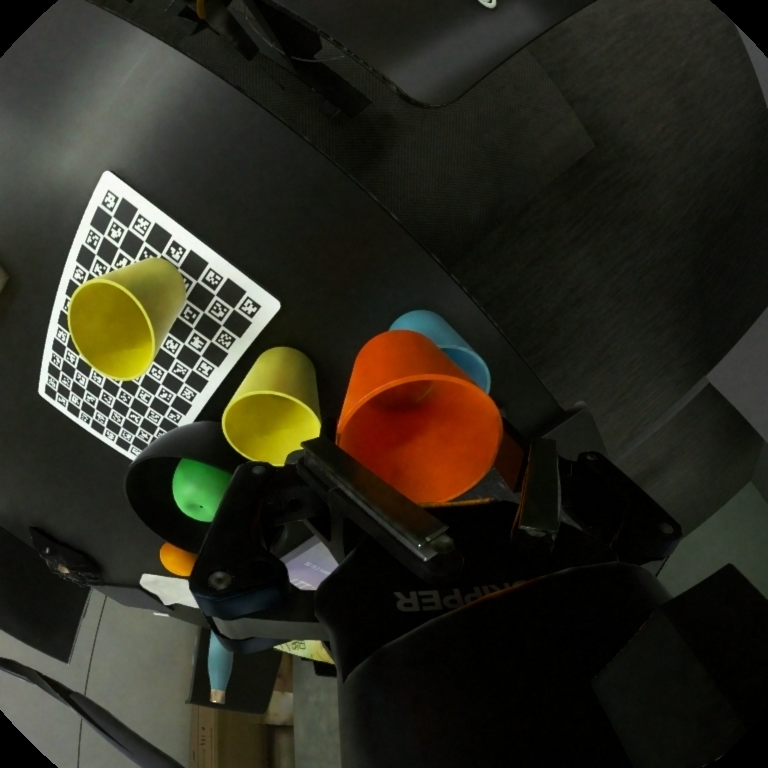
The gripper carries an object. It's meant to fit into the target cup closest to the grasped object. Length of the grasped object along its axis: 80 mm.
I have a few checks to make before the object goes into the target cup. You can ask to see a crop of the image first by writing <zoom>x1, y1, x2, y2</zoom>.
<zoom>210, 230, 540, 560</zoom>
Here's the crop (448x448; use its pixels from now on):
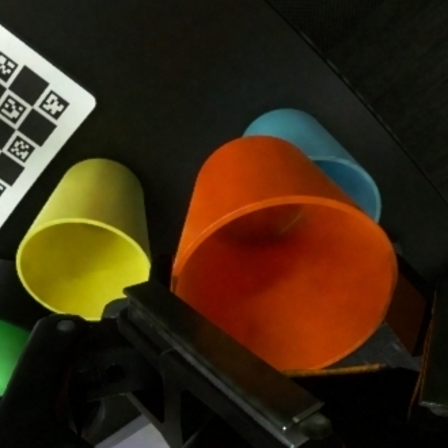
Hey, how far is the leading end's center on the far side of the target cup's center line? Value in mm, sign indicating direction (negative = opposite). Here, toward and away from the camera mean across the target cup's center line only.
-31.7
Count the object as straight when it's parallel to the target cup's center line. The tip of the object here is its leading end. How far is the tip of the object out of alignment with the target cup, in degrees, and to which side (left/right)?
2 degrees, left
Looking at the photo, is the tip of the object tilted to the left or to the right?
To the left.
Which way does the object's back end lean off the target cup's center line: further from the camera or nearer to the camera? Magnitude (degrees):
Nearer, 7 degrees
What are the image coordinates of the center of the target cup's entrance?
[310, 221]
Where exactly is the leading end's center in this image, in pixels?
[256, 191]
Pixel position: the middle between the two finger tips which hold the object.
[273, 267]
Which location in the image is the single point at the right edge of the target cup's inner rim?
[376, 200]
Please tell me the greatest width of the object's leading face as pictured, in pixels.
121 px
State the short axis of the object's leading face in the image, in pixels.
107 px
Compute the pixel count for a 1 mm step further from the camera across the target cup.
1.5
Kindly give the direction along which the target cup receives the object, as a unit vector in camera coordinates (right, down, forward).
[-0.10, -0.58, 0.81]
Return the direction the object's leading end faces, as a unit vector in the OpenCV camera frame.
[-0.09, -0.48, 0.87]
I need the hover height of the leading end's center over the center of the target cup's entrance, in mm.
5.2 mm
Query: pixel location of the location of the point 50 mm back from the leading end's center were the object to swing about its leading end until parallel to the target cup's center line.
[273, 262]
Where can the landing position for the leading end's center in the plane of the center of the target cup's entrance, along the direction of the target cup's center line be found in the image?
[254, 185]
